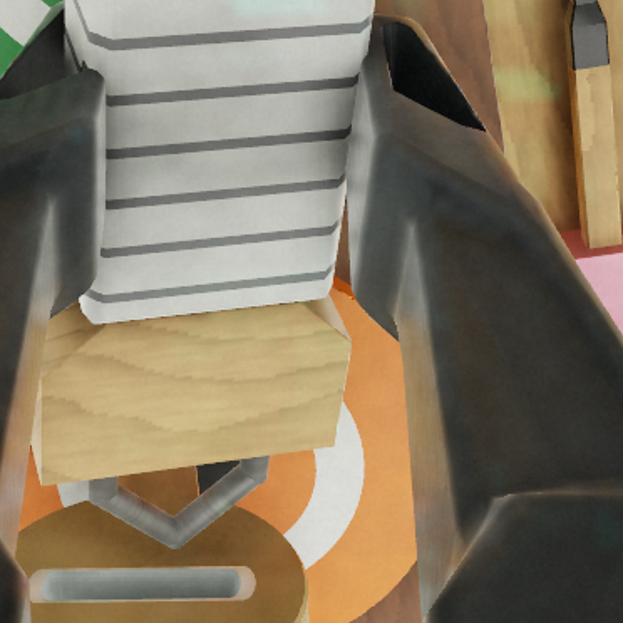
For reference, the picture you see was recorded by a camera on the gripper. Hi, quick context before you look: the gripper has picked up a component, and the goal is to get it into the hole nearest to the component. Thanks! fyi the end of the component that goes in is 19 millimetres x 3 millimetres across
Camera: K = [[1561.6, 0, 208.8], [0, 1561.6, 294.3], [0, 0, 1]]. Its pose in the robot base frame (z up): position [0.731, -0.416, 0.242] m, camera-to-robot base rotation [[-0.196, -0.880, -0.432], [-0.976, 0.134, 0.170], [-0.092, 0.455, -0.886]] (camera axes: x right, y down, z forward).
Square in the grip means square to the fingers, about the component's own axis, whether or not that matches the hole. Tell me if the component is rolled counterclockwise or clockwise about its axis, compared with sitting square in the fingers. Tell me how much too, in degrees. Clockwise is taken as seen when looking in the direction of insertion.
16 degrees counterclockwise

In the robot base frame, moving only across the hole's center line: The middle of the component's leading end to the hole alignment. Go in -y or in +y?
+y
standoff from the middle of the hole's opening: 2 mm

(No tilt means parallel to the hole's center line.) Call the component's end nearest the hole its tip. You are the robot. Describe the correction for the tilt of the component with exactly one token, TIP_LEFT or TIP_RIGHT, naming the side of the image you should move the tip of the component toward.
TIP_RIGHT

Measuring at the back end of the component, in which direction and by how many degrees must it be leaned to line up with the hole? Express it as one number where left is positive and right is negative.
+5°
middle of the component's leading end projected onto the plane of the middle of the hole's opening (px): [174, 560]
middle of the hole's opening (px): [140, 584]

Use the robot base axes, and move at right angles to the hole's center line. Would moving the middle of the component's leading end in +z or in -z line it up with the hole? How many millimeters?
4 mm +z
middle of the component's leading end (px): [173, 543]
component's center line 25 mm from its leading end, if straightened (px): [162, 337]

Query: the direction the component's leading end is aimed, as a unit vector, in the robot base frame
[-0.94, 0.28, -0.20]

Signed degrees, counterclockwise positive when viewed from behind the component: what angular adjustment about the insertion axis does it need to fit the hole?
-16

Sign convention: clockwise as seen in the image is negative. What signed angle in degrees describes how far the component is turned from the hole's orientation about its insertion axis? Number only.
16

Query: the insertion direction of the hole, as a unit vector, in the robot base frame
[-0.99, 0.16, 0.00]
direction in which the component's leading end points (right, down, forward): [-0.07, 0.77, 0.63]

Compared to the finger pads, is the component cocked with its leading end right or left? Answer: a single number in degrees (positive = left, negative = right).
0

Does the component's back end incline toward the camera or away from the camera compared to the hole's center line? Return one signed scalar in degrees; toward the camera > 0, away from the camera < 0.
13

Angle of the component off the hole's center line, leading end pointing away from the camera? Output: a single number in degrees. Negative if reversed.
13

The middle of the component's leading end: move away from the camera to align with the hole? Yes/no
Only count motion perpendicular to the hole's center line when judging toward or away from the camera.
no
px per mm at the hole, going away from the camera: 5.9
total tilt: 14 degrees
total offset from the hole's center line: 5 mm
